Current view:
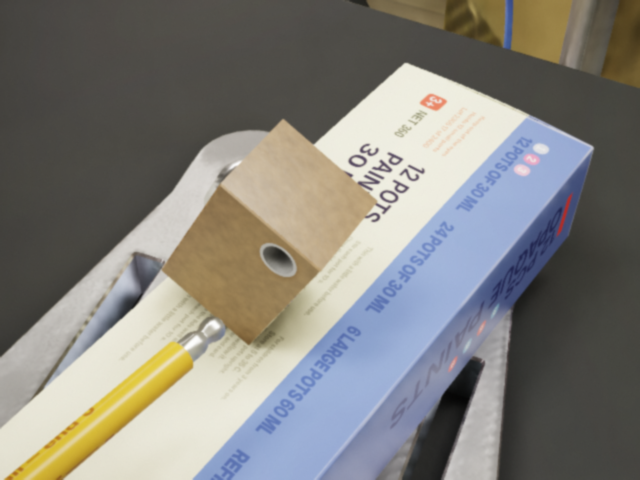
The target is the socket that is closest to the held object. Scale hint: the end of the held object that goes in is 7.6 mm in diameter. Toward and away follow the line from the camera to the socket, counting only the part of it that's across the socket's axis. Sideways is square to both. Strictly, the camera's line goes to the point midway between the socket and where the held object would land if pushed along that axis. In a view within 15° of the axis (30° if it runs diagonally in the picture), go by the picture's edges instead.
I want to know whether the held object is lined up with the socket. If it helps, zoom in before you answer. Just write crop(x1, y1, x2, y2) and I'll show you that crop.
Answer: crop(100, 170, 320, 390)
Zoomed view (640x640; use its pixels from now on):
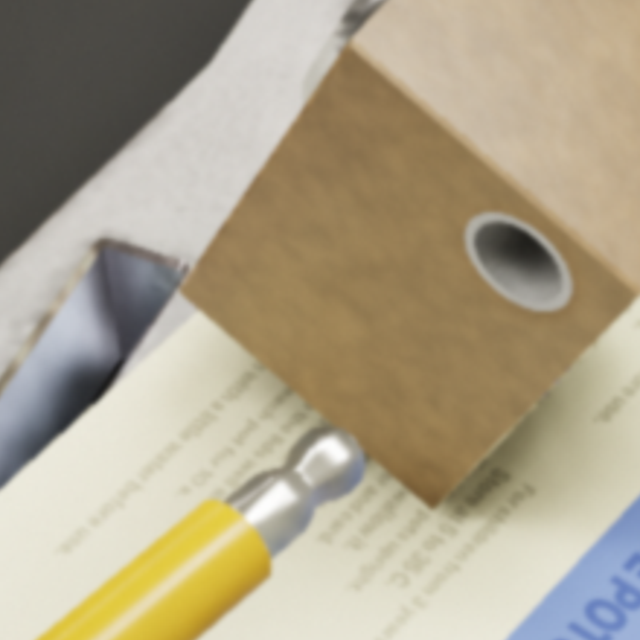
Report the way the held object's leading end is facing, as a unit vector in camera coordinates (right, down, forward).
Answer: [0.66, -0.55, 0.52]
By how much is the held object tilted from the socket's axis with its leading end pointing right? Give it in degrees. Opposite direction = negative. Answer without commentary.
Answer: +8
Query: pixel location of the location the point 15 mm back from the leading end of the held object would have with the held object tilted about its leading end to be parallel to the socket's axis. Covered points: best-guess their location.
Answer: (233, 578)
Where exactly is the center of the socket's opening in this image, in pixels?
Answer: (518, 262)
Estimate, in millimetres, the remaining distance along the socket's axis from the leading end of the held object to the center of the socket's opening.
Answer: 23.1 mm
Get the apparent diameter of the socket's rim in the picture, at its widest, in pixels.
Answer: 104 px
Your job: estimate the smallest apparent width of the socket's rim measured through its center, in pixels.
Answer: 59 px
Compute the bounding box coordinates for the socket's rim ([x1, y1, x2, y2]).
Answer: [474, 221, 562, 302]
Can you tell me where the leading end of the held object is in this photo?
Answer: (348, 445)
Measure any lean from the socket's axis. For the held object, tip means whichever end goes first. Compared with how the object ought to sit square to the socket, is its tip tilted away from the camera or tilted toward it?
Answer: Toward it
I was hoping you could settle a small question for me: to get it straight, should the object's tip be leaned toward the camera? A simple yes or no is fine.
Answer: No
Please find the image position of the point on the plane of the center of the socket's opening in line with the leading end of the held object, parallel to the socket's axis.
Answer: (509, 258)
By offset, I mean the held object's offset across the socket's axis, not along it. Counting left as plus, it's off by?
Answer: 0.7 mm
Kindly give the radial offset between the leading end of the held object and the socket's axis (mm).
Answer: 0.8 mm
